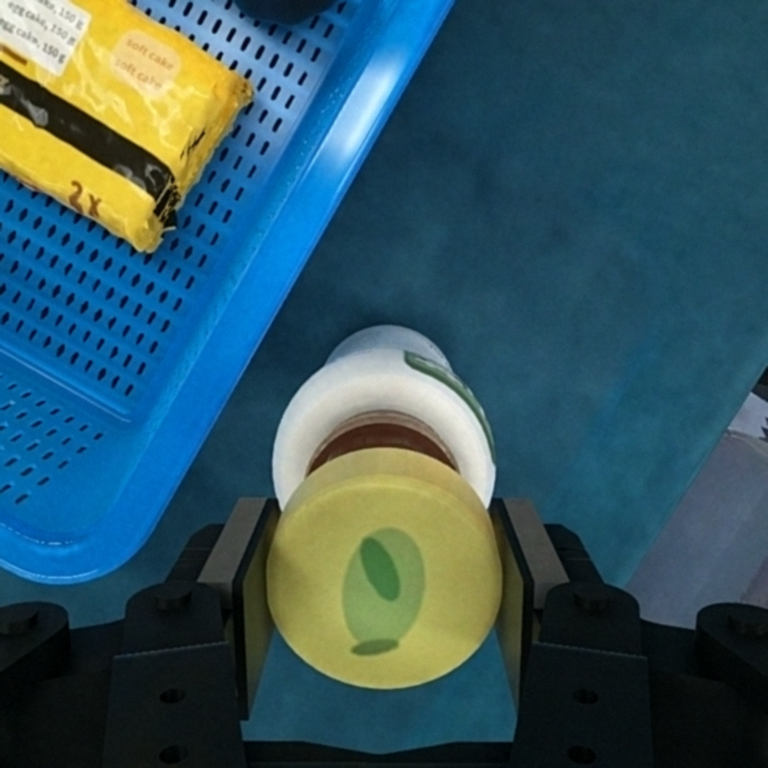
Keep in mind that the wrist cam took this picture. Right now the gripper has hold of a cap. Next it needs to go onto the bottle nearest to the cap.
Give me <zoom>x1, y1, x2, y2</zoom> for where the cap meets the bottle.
<zoom>120, 300, 570, 750</zoom>
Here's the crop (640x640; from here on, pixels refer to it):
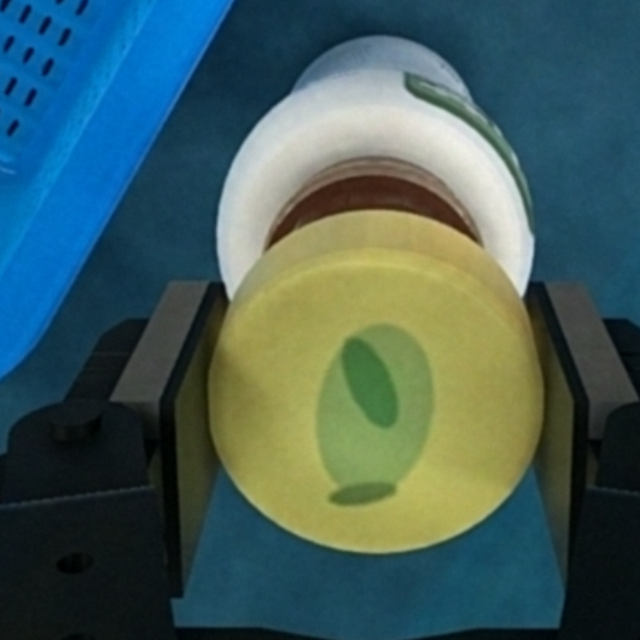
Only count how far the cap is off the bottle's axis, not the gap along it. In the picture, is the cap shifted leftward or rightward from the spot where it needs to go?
It's shifted rightward.
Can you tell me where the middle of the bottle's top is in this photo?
(372, 304)
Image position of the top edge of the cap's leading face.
(376, 206)
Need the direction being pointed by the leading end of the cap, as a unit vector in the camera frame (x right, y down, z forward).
[0.02, -0.28, 0.96]
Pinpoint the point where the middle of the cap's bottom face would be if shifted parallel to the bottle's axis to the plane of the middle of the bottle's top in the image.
(379, 277)
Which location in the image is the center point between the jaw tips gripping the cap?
(376, 369)
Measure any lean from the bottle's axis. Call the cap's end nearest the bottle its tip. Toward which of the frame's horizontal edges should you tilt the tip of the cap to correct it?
Toward the bottom edge
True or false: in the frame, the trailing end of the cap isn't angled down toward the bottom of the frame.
False
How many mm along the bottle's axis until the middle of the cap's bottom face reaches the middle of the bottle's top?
38.3 mm
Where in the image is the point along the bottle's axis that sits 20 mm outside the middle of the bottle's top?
(370, 342)
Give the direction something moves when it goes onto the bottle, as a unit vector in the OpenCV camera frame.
[0.01, -0.12, 0.99]
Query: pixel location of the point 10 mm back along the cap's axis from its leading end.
(375, 389)
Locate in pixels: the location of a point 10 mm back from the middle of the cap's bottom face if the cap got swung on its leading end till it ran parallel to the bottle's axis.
(376, 377)
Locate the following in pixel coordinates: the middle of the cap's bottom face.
(377, 351)
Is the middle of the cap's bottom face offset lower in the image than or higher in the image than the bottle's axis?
Higher
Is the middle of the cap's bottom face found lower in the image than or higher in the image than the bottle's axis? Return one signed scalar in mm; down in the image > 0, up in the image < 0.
-4.5
